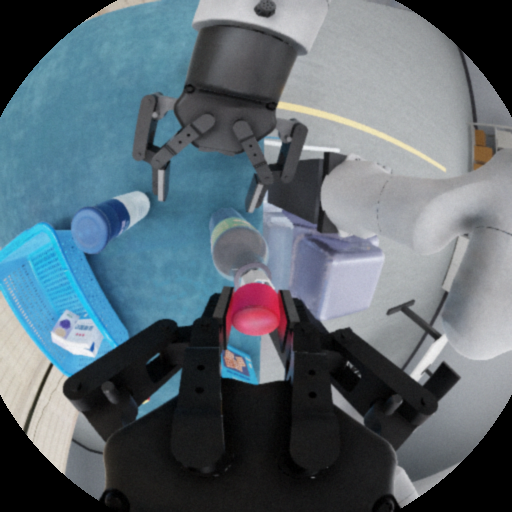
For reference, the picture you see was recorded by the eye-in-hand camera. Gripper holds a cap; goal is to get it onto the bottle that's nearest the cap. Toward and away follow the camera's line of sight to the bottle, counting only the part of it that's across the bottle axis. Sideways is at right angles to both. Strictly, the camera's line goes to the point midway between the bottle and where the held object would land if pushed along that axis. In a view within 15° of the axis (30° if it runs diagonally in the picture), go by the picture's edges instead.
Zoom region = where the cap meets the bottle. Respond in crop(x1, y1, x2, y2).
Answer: crop(190, 240, 290, 340)
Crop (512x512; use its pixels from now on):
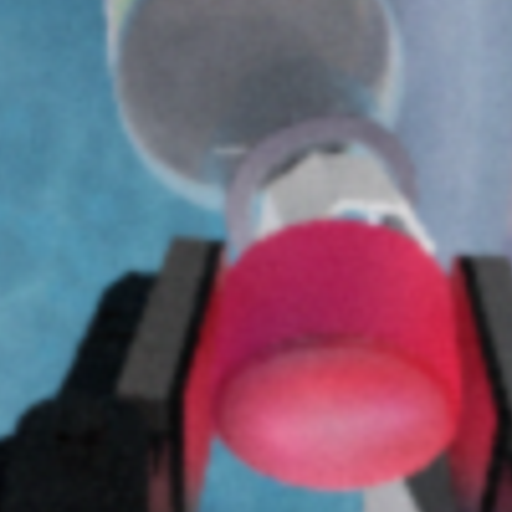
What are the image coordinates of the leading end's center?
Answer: (336, 308)
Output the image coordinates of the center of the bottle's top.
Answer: (355, 270)
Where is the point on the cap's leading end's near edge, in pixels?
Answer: (293, 224)
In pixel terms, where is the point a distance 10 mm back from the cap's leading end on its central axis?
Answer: (335, 364)
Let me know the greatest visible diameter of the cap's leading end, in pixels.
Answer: 231
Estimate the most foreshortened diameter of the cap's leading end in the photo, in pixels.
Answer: 164
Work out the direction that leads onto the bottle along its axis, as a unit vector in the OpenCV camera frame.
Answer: [-0.25, -0.38, 0.89]
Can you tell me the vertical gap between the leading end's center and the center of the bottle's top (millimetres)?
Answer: 17.7
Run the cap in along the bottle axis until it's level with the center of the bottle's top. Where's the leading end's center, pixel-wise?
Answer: (305, 238)
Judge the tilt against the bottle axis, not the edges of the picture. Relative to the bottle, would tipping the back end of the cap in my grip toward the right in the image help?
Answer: Yes
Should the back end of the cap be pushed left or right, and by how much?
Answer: Right, 17°
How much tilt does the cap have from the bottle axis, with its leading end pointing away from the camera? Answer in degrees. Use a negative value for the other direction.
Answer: -3
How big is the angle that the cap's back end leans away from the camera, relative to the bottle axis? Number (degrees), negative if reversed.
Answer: 3
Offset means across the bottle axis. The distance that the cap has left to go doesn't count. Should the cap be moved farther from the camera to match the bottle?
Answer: Yes
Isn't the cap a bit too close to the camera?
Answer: Yes
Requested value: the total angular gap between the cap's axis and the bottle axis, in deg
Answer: 17
